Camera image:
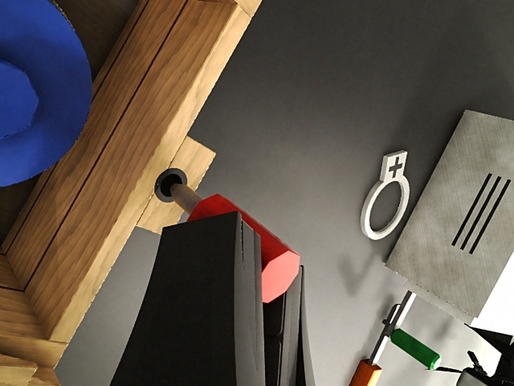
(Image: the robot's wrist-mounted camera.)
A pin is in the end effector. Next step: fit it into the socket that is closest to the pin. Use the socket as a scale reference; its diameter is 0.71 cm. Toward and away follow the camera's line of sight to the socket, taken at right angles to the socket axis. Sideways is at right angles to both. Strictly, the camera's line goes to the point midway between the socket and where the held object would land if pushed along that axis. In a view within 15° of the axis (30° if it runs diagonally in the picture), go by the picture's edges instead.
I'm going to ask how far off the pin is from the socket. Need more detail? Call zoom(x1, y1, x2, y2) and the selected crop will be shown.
zoom(150, 140, 250, 240)
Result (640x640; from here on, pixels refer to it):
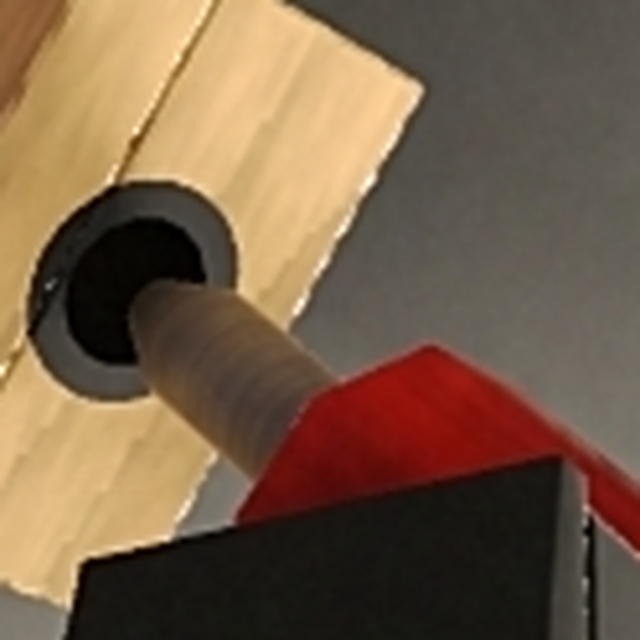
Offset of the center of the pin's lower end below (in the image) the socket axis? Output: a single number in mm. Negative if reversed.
+0.1
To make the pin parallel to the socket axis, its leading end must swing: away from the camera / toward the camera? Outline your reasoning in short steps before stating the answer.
If it were straight, the pin would be seen about 36° from end-on
It's seen about 43° from end-on
Its tail end leans 43 - 36 = 7° away from the camera, so its leading end points toward the camera
Answer: away
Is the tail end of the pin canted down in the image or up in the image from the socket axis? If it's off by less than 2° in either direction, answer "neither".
down
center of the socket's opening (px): (136, 292)
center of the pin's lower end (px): (153, 306)
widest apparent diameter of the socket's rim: 158 px
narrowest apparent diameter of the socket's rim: 127 px
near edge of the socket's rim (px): (81, 254)
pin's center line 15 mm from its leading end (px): (337, 465)
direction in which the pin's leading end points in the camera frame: [-0.64, -0.46, 0.62]
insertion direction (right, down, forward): [-0.62, -0.35, 0.70]
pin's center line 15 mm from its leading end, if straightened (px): (327, 427)
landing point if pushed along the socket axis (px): (143, 299)
